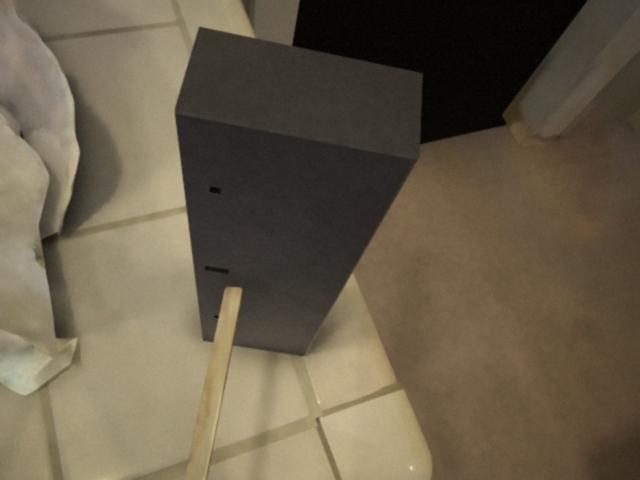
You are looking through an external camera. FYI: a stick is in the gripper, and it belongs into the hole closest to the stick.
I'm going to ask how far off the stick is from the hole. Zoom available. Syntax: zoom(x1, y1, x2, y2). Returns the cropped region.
zoom(170, 240, 340, 410)
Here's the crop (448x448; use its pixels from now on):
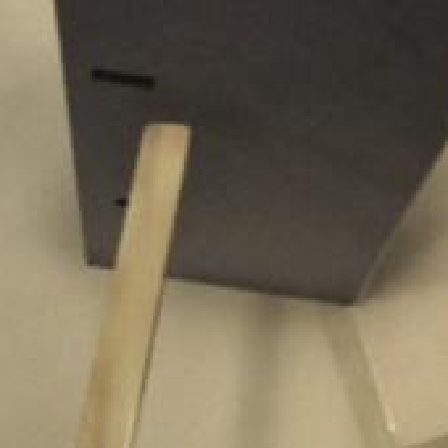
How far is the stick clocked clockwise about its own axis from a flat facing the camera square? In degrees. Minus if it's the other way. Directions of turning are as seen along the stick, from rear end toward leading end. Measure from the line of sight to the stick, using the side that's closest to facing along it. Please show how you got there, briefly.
Across its leading end, its midline runs from x=145, y=125 to x=193, y=128
Square to the camera, that would run from x=145, y=122 to x=193, y=131
So it's rolled about 16° anticlockwise
Final answer: -16
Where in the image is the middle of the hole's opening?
x=123, y=79
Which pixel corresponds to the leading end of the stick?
x=169, y=126
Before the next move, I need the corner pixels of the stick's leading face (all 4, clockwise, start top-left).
x=144, y=122, x=192, y=125, x=194, y=131, x=147, y=127
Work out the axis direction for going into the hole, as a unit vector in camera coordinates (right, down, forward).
[0.11, -0.89, 0.44]
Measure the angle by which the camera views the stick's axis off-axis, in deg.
66
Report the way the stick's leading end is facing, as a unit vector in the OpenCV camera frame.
[0.10, -0.86, 0.51]
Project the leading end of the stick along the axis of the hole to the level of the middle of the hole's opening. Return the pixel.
x=176, y=93
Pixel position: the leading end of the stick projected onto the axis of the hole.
x=116, y=112
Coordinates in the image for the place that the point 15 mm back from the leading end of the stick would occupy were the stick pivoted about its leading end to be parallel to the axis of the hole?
x=142, y=263
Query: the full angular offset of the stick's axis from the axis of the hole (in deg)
4
